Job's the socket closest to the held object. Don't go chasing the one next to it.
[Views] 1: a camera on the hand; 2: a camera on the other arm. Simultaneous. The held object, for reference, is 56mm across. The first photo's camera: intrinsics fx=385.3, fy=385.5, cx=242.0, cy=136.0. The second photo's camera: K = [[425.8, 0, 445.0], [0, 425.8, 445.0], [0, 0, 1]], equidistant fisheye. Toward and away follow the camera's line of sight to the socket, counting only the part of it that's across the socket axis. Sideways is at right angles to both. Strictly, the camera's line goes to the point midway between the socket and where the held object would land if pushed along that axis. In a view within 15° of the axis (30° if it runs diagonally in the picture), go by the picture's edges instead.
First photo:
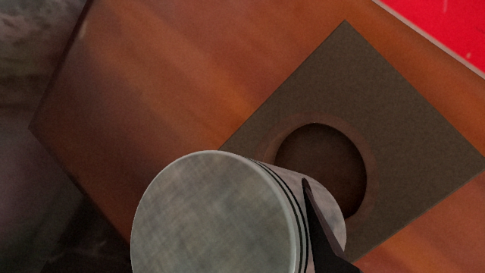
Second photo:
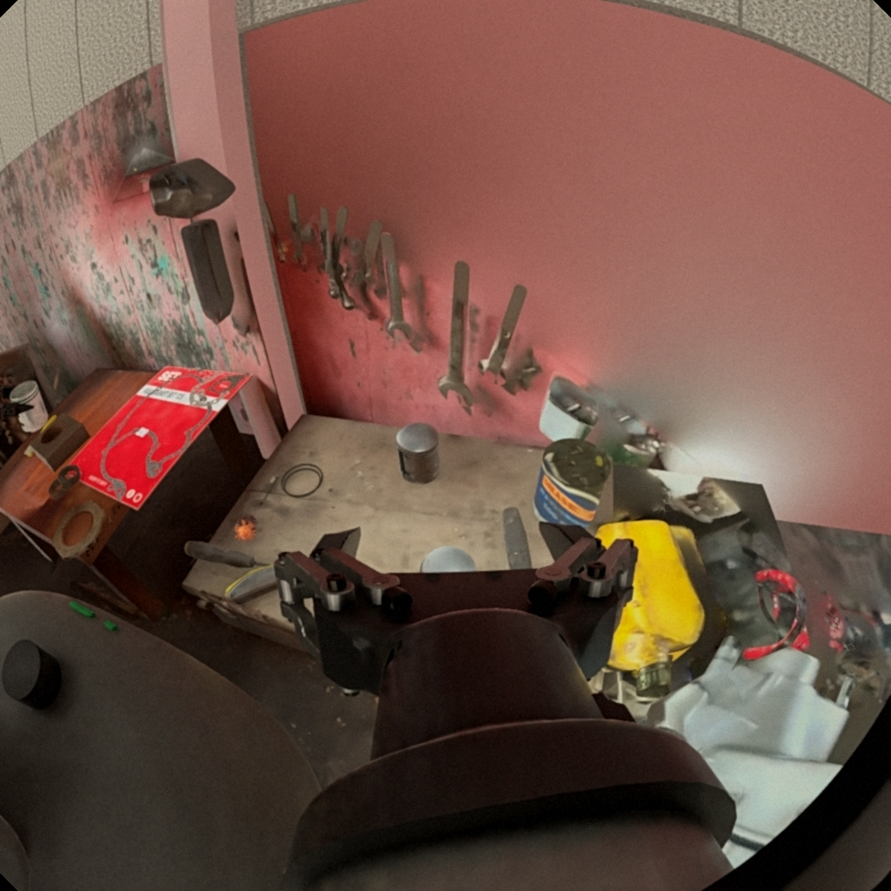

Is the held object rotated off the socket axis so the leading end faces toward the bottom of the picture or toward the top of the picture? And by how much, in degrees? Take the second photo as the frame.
9° down
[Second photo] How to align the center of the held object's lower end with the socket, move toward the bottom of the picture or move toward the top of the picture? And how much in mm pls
16 mm up
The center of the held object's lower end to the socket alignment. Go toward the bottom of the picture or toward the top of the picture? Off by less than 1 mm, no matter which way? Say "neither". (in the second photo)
up
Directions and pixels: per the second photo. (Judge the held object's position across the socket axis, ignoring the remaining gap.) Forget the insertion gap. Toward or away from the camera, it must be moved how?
Toward the camera
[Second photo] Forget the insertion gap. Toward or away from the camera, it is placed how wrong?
Too far away from the camera
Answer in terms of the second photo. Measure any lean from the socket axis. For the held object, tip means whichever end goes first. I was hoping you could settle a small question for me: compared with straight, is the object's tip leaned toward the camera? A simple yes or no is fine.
No
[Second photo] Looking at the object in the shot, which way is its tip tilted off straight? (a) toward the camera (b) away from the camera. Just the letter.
b
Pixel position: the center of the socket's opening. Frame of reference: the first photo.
(310, 176)
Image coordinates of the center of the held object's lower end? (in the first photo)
(283, 232)
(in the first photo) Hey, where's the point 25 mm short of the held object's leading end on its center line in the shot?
(261, 236)
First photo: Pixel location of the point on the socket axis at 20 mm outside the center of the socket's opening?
(297, 182)
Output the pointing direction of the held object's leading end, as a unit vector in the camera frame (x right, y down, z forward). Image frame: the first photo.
[0.43, 0.17, 0.89]
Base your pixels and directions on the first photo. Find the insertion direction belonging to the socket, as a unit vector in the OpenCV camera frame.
[0.47, -0.03, 0.88]
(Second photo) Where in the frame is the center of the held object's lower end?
(35, 422)
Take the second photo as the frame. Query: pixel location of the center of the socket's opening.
(52, 433)
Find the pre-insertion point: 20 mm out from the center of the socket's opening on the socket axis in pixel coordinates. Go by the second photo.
(46, 424)
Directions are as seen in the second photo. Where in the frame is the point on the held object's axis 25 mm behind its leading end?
(31, 411)
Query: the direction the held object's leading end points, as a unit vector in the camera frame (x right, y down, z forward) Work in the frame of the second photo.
[-0.18, 0.76, 0.62]
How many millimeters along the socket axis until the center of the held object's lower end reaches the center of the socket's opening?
32 mm
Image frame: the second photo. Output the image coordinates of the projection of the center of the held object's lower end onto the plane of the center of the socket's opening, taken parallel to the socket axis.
(44, 436)
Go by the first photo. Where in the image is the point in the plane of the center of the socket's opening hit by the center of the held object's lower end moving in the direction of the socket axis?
(306, 217)
